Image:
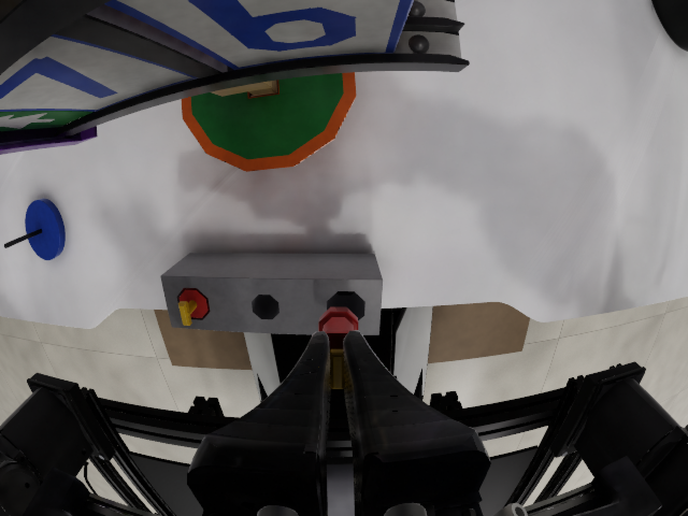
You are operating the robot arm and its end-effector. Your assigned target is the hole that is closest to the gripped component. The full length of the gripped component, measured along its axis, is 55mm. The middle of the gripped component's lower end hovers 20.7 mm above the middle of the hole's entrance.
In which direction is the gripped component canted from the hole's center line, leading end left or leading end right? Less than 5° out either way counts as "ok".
ok
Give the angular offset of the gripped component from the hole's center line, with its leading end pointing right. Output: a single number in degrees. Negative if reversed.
0
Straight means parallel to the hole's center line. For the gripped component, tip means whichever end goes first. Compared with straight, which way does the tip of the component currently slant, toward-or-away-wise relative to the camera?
Away from the camera
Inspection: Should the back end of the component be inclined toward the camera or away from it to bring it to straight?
The back end should be inclined 13° away from the camera.
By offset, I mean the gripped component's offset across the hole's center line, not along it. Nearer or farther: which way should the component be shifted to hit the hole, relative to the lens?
Farther
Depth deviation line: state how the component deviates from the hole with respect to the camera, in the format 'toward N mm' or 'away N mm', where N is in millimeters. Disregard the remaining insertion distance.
toward 1.9 mm
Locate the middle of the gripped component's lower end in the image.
(338, 324)
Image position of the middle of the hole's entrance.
(345, 308)
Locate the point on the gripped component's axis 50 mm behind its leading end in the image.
(337, 366)
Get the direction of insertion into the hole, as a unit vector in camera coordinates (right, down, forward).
[-0.01, -0.33, 0.94]
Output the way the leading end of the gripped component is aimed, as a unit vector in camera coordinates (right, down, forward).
[-0.01, -0.11, 0.99]
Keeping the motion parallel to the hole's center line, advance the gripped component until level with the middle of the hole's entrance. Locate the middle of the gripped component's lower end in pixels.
(338, 305)
